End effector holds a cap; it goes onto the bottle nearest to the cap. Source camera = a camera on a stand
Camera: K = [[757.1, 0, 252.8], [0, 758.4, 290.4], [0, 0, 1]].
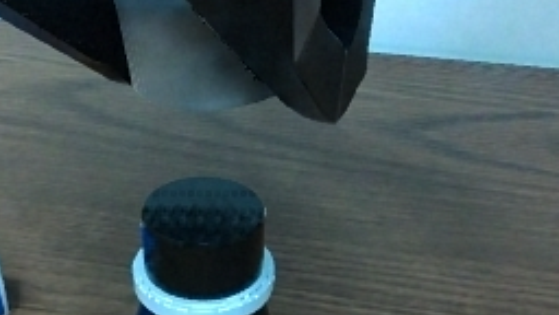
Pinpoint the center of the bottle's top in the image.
(203, 207)
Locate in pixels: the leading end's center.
(221, 66)
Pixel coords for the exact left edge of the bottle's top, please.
(139, 207)
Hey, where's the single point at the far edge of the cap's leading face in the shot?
(220, 30)
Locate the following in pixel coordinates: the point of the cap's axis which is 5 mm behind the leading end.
(217, 38)
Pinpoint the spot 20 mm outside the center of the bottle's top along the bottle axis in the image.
(202, 115)
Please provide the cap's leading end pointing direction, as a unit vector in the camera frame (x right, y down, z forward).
[0.11, 0.74, 0.66]
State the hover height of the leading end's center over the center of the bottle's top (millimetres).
31.4
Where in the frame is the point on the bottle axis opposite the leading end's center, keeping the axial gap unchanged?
(201, 54)
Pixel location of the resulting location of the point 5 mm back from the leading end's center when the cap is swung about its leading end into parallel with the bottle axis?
(222, 37)
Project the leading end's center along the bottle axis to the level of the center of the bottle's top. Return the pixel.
(220, 222)
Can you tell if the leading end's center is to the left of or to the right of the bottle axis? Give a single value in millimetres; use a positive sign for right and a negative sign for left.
3.4
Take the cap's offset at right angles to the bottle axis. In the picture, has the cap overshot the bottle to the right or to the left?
It has overshot to the right.
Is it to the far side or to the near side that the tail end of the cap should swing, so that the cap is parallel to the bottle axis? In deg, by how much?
2 degrees to the far side
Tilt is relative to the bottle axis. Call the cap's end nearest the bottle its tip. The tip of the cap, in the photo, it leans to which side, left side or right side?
right
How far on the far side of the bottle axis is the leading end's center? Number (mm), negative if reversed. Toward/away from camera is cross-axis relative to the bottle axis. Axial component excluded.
-4.9
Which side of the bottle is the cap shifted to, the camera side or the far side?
The camera side, 4.9 mm.
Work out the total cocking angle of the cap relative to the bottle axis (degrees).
9
